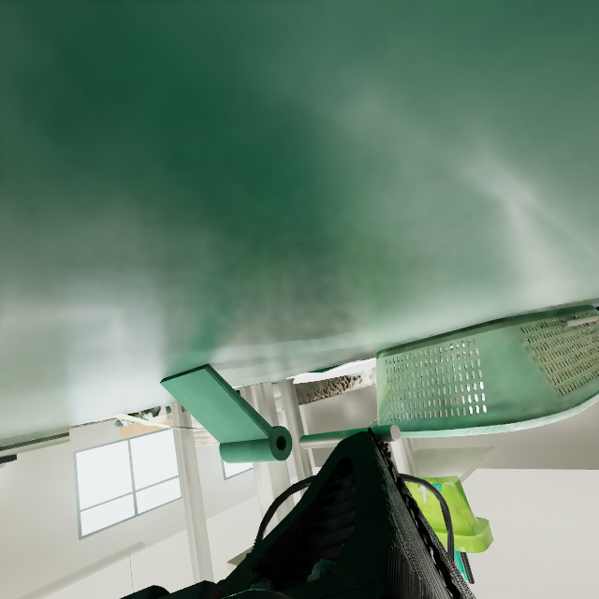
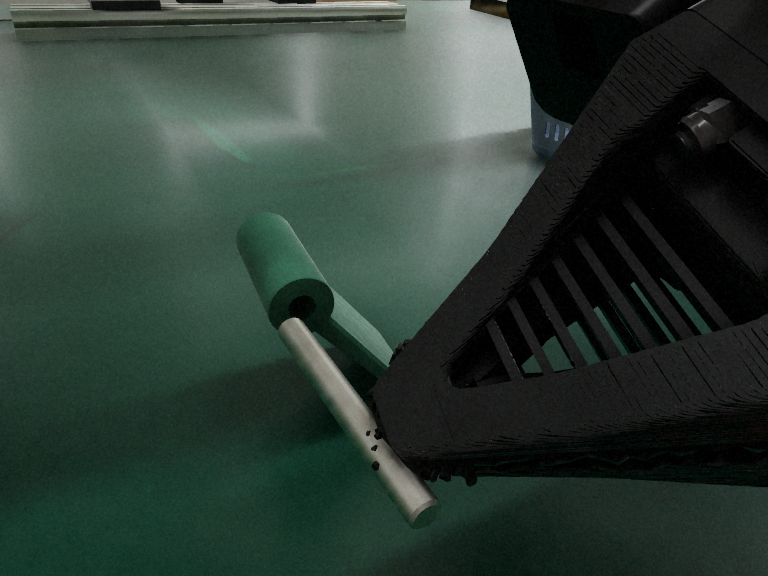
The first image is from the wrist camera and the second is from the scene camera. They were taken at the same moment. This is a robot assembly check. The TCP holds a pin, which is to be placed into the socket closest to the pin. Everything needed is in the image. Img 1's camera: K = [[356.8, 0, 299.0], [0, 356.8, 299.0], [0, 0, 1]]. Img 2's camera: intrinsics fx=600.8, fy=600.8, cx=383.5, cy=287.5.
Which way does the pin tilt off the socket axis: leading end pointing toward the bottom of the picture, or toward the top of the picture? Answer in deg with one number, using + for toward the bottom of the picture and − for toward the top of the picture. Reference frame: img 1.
1
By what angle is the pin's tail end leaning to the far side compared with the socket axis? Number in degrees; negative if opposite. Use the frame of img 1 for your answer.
-8
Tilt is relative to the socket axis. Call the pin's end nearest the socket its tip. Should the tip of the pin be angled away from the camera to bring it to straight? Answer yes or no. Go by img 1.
no
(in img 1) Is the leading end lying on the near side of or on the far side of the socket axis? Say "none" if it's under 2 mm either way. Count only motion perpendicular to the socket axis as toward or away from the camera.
far side
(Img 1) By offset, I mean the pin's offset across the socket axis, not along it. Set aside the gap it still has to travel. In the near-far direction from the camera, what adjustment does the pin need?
Move it nearer the camera.
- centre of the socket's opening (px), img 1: [281, 443]
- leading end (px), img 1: [303, 442]
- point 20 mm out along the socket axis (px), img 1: [312, 440]
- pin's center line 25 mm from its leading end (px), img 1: [340, 438]
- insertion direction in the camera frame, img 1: [-0.74, 0.30, 0.59]
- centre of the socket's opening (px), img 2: [302, 308]
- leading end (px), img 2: [289, 327]
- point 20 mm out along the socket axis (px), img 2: [328, 356]
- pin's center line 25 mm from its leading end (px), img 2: [340, 398]
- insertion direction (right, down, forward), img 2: [-0.38, -0.49, 0.78]
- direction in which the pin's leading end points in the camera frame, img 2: [-0.50, -0.49, 0.71]
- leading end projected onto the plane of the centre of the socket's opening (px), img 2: [279, 306]
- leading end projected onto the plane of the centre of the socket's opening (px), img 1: [289, 443]
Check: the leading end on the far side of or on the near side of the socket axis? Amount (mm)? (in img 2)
near side, 3 mm
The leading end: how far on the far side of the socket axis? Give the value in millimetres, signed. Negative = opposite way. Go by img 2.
-3
